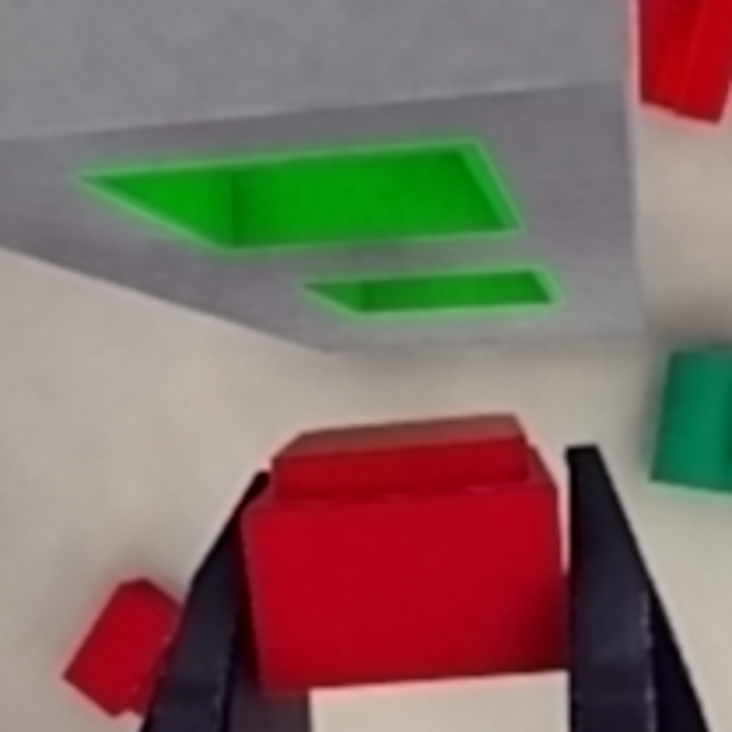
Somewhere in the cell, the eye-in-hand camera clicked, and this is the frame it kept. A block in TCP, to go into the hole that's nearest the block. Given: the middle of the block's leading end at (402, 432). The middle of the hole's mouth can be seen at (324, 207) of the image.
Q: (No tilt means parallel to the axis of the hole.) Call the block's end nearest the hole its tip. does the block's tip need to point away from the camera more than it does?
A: yes
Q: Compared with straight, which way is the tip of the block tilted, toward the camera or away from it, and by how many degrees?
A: Toward the camera, 8°
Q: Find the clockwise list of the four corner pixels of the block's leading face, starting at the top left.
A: (262, 460), (300, 429), (516, 410), (530, 436)
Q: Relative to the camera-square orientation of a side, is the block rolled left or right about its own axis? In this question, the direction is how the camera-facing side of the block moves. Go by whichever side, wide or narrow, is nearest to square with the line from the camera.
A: left
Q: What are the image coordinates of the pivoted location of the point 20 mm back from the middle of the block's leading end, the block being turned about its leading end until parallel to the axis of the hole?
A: (405, 614)
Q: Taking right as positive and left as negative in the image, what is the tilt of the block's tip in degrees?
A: -5°
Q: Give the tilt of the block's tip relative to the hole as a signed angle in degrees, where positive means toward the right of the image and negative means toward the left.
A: -5°
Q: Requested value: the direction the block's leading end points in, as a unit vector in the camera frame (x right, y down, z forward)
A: [-0.10, -0.98, -0.16]
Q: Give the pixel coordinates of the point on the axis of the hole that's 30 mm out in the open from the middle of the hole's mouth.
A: (330, 476)
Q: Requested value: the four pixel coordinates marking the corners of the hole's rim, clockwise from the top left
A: (95, 179), (457, 148), (507, 229), (232, 247)
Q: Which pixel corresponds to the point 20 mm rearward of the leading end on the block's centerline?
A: (419, 608)
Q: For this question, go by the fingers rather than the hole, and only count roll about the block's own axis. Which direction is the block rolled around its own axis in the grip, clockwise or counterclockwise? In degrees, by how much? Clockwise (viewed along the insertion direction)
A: clockwise, 10°
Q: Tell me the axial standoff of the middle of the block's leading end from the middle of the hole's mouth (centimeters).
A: 2.53 cm
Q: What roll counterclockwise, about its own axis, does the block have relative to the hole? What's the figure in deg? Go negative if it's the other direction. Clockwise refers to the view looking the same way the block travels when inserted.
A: -9
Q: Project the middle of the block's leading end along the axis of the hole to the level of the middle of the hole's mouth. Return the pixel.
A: (397, 200)
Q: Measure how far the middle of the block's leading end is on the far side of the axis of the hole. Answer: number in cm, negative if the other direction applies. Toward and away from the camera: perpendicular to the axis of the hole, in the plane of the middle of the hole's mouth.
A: -0.28
